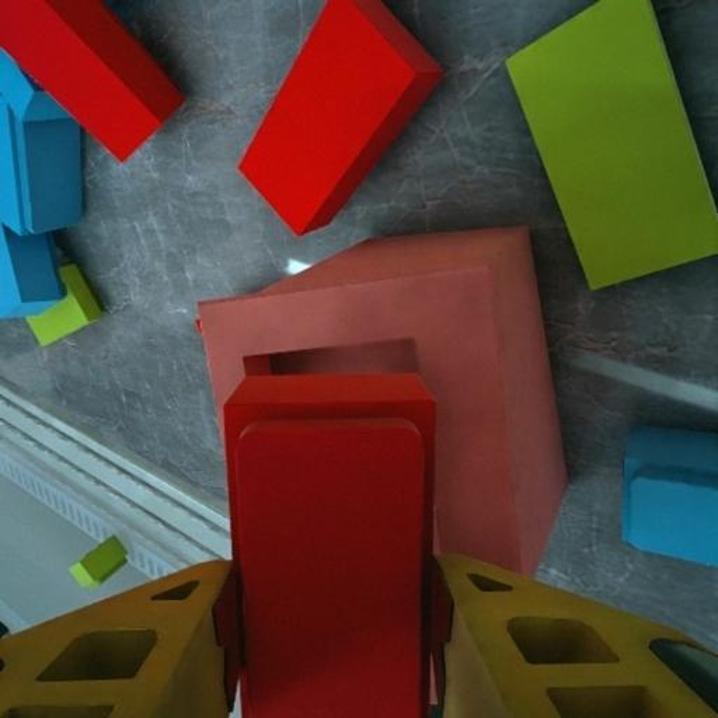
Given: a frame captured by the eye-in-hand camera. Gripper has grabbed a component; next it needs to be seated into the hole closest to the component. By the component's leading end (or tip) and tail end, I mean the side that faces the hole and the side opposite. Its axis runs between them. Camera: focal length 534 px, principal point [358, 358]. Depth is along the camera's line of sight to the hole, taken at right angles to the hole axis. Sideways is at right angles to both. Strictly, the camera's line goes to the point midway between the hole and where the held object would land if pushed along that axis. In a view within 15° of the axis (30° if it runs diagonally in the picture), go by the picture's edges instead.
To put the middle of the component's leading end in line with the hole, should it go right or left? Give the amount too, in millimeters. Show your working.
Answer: Leading end at [334, 535], hole at [348, 504]
Gap along the axis ≈ 12.7 mm
Pushed straight in, it lands at [348, 506]
Its miss has a component of 1.0 px right
Scale that way ≈ 4.65 px/mm
Offset = 1.0 / 4.65 = 0.2 mm
=> 0.2 mm left
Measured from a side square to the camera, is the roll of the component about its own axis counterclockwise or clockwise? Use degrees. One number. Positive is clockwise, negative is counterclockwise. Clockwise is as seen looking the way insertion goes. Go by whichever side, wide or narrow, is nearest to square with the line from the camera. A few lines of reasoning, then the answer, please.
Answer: Across its leading end, its midline runs from [252, 537] to [415, 532]
Square to the camera, that would run from [252, 535] to [415, 534]
So it's rolled about 1° counterclockwise
=> -1
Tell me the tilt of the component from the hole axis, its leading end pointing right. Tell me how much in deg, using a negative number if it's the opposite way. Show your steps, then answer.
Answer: Leading end at [334, 535]
20 mm back along its center line: [333, 600]
If it were straight, that would be at [303, 597]
The difference has a component of 28.9 px right
At about 6.43 px/mm, that's 28.9 / 6.43 = 4.5 mm
Its tail end leans asin(4.5 / 20) = 13° that way, so its leading end points left
=> -13
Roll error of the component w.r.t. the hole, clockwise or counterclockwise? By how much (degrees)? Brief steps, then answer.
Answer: Across its leading end, its midline runs from [252, 537] to [415, 532]
Matched to the hole, that would run from [253, 547] to [414, 522]
So it's rolled about 8° clockwise
=> 8 degrees clockwise
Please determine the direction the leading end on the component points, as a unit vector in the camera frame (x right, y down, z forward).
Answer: [-0.04, -0.19, 0.98]
